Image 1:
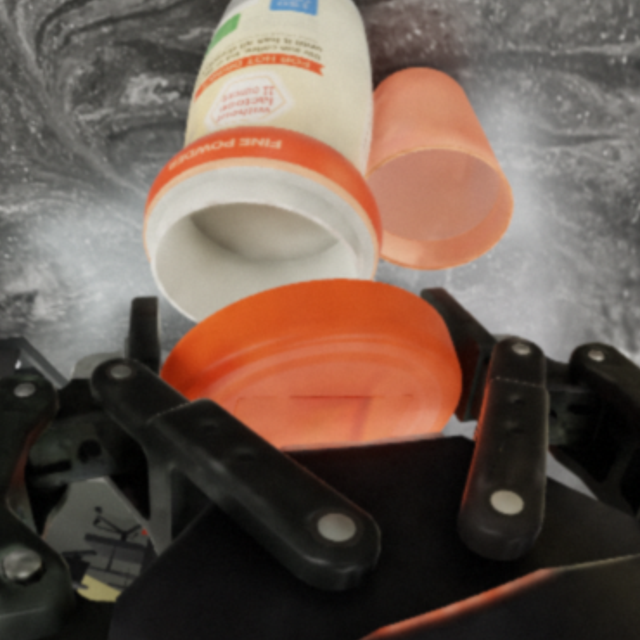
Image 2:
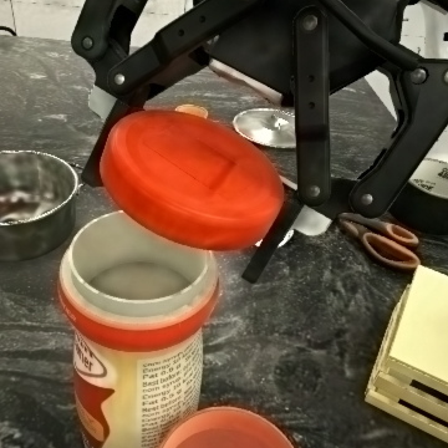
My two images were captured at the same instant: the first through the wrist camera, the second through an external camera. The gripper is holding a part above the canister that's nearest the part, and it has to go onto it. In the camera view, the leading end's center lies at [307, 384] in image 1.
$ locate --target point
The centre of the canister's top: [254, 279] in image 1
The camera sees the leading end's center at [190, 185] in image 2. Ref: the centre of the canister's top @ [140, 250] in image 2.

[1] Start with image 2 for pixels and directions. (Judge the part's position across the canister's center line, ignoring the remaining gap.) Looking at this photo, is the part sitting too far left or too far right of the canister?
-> It's sitting too far right.
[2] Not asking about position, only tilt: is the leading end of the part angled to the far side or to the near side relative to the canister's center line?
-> Far side
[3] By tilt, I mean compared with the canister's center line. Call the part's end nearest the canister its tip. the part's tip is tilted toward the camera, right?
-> no
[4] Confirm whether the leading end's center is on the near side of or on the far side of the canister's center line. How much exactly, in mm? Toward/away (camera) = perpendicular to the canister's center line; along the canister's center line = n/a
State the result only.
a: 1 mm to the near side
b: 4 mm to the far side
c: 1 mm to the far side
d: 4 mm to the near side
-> a
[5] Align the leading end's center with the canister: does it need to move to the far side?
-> Yes
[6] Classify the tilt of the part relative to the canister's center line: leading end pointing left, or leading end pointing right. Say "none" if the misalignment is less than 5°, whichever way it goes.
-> Left
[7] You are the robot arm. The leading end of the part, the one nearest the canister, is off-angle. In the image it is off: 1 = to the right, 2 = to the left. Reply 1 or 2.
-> 2
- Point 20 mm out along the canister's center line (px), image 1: [244, 333]
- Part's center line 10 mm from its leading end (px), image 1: [313, 417]
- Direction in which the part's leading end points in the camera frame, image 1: [-0.03, -0.67, 0.74]
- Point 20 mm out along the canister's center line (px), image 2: [141, 215]
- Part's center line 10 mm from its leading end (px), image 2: [198, 166]
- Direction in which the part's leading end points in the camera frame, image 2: [-0.34, 0.71, 0.62]
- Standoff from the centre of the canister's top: 38 mm
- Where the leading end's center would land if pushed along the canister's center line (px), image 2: [183, 254]
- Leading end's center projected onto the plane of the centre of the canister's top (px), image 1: [318, 271]
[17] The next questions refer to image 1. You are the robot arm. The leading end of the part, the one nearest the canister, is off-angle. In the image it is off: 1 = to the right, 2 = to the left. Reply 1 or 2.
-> 2
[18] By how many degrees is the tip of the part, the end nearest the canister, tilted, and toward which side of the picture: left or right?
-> 14° to the left
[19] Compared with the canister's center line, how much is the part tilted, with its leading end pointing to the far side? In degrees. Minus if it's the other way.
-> +5
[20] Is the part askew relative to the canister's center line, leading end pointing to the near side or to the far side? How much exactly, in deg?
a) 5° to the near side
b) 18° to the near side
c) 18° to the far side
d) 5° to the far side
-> d
